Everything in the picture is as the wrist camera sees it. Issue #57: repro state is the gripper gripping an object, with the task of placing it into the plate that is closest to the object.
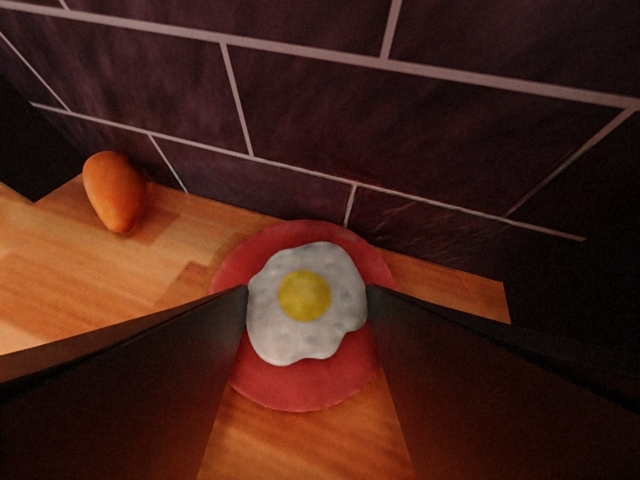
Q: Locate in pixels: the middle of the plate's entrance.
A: (306, 292)
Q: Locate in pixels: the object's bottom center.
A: (306, 296)
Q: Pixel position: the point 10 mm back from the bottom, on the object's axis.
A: (305, 292)
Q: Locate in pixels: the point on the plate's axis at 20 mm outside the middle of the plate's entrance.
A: (306, 276)
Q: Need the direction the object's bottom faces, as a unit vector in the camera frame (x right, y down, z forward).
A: [-0.05, 0.43, 0.90]
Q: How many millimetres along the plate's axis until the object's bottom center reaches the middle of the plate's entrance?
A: 4.6 mm
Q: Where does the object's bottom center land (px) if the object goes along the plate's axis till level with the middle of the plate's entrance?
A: (306, 300)
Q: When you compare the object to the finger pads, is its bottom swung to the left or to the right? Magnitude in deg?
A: 0°
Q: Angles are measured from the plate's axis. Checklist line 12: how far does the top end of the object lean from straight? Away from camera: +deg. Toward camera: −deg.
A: -9°
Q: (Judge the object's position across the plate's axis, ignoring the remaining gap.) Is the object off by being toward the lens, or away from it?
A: Toward the lens, 4.0 mm.
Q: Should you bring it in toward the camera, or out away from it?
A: Out away from it
